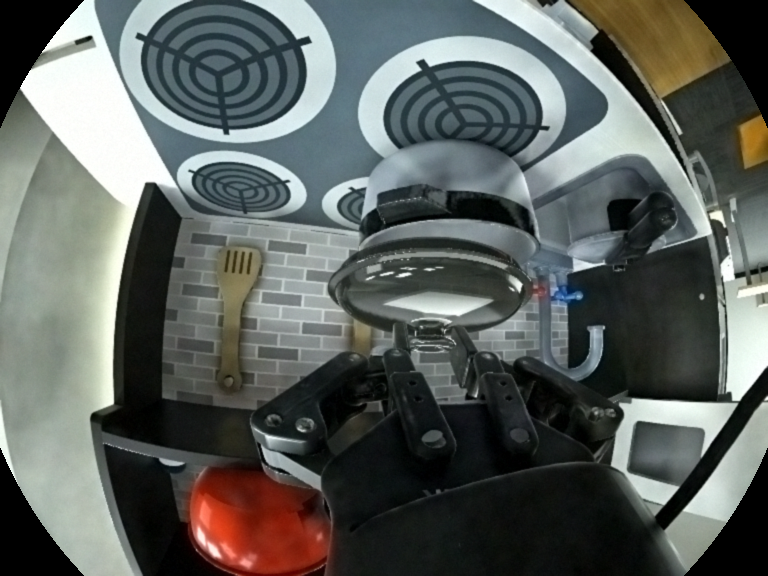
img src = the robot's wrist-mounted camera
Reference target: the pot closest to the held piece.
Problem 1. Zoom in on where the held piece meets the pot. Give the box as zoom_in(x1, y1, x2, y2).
zoom_in(180, 60, 600, 480)
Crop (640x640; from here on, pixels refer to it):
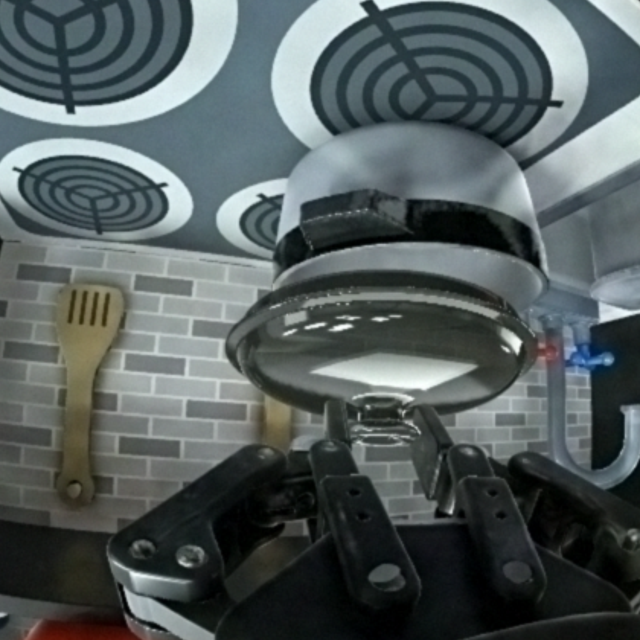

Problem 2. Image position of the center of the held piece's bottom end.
(381, 344)

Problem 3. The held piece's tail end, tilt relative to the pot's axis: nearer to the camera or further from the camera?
Nearer

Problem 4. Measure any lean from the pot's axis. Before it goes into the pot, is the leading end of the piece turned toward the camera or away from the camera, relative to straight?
away

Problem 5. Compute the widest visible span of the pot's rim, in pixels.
263

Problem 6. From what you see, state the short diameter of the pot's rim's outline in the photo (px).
82

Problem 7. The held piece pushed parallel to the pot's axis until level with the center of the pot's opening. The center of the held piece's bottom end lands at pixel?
(381, 288)

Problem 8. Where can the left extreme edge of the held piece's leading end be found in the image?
(248, 345)

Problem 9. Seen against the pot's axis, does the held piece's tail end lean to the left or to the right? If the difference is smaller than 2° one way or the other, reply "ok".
ok

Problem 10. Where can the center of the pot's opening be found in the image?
(410, 299)

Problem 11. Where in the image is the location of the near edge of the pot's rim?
(414, 246)

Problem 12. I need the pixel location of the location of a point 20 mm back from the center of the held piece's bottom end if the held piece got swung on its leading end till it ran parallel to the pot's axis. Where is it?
(381, 393)

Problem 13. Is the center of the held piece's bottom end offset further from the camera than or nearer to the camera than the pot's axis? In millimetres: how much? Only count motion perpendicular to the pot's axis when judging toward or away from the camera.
Hard to tell from this view: probably between 19 mm nearer and 8 mm nearer. A closer look or another angle would help.

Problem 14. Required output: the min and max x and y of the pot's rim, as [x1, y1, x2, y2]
[279, 247, 542, 329]

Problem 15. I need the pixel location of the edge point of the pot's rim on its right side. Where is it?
(536, 300)

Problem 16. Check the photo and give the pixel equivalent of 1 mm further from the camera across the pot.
0.6

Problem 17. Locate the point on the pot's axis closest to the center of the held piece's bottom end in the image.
(411, 351)

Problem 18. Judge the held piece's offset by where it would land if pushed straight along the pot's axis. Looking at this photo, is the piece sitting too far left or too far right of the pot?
It's sitting too far left.

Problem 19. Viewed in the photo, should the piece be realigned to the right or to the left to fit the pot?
Right

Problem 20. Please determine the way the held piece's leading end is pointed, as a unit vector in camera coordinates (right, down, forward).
[0.06, -0.92, 0.38]
